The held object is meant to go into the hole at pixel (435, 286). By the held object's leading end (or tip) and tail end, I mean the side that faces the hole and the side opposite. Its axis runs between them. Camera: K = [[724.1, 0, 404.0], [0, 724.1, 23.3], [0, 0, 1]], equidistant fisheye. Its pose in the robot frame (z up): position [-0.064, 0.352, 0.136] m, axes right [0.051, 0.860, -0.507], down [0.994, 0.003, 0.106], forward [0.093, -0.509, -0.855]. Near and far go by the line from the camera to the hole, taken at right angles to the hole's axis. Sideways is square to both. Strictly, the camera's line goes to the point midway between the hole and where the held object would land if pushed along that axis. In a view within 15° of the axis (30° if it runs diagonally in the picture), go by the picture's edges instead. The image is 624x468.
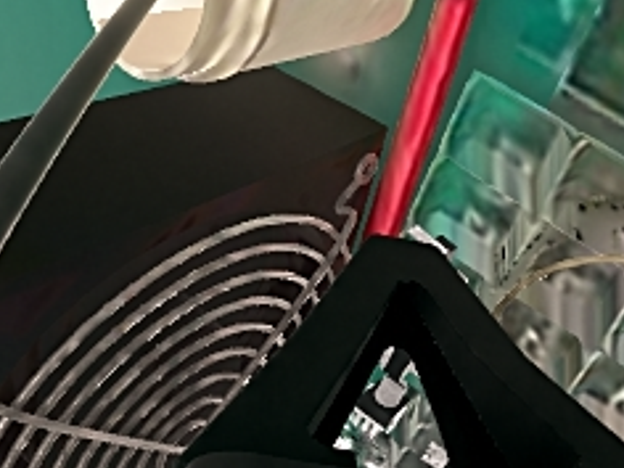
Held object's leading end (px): (441, 256)
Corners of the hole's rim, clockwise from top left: (408, 226), (496, 285), (462, 344), (380, 286)
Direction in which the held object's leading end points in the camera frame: [0.62, -0.13, 0.77]
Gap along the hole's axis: 3.8 mm
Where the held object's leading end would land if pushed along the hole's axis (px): (450, 250)

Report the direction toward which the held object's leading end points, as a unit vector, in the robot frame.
[-0.03, 0.14, -0.99]

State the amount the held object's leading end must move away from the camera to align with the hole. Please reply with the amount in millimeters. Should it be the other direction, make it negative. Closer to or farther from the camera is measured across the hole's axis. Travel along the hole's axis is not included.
9.4

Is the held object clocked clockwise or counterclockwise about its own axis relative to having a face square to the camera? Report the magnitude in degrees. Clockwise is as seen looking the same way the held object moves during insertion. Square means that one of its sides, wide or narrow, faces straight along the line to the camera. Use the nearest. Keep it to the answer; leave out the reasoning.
23° counterclockwise

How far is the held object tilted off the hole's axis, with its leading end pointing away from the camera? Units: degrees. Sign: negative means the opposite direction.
-7

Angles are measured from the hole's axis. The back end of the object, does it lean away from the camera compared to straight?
Yes

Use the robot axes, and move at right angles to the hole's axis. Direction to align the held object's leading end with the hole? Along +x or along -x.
+x

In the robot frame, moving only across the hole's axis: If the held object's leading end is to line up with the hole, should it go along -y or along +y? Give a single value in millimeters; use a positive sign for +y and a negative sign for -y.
-3.8

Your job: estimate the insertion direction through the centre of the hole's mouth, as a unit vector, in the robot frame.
[0.00, 0.00, -1.00]
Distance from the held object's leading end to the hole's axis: 10.2 mm
